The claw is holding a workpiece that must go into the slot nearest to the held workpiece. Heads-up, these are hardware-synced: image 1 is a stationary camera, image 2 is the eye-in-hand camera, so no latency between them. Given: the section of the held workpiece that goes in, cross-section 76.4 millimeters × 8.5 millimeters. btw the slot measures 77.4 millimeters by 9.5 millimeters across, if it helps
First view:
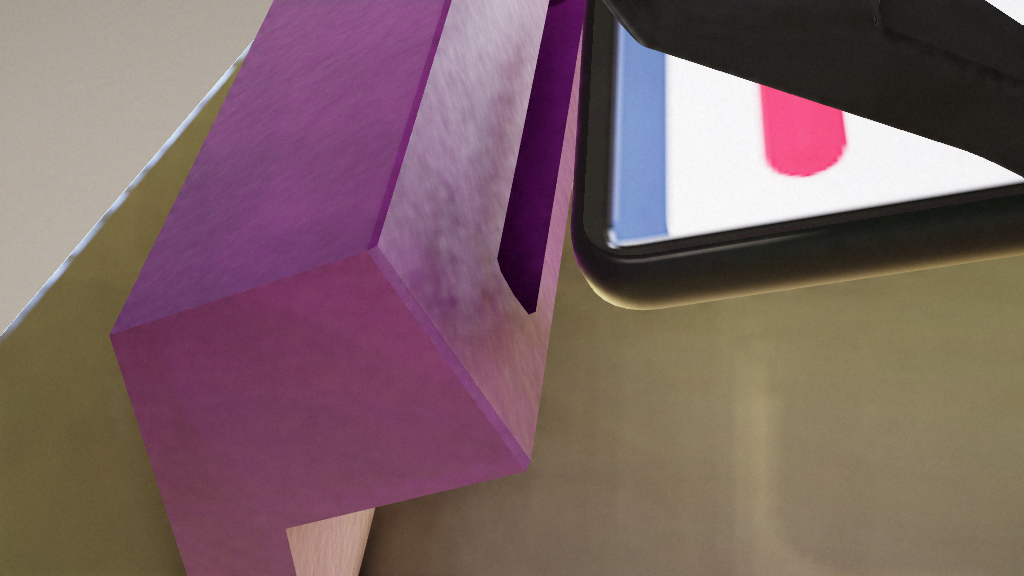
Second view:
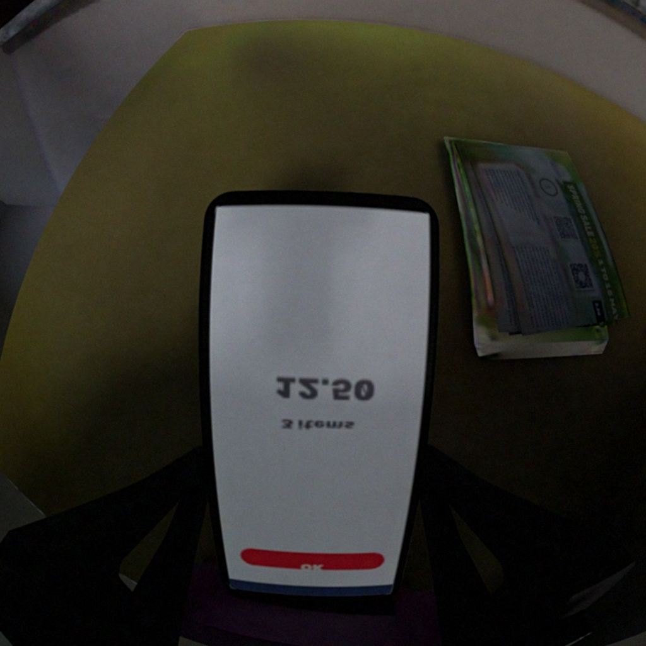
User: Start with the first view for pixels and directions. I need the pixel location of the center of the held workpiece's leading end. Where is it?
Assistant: (582, 90)
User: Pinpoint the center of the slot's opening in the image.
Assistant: (550, 101)
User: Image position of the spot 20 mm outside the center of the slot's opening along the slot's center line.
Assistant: (689, 52)
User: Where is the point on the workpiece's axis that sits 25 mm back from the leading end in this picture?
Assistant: (772, 53)
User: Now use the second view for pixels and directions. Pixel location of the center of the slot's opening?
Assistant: (310, 601)
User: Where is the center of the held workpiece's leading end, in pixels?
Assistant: (310, 596)
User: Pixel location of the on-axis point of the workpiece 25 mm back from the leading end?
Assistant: (311, 560)
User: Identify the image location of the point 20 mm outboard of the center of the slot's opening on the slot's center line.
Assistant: (311, 580)
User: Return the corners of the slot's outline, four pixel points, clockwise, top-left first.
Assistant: (230, 578), (397, 598), (398, 614), (224, 594)
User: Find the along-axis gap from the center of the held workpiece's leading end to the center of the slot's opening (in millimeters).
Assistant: 4.8
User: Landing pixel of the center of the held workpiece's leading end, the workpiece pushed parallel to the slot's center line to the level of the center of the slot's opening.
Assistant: (310, 601)
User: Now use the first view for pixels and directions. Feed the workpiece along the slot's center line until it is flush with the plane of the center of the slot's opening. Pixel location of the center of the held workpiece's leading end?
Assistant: (550, 101)
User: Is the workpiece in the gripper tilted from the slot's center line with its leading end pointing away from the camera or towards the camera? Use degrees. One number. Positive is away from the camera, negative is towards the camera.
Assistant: -6
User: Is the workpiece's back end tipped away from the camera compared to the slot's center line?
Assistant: yes
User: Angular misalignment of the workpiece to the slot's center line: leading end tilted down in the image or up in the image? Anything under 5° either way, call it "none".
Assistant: up
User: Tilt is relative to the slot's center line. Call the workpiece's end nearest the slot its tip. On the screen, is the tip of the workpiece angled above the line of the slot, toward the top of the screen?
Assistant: Yes
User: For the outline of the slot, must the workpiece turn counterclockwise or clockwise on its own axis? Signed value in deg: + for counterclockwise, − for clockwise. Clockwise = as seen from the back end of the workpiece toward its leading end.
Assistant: -6
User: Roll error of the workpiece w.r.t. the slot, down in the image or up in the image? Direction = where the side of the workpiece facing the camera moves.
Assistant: down
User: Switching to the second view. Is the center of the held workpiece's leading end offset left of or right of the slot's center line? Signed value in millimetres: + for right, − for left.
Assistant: -0.2
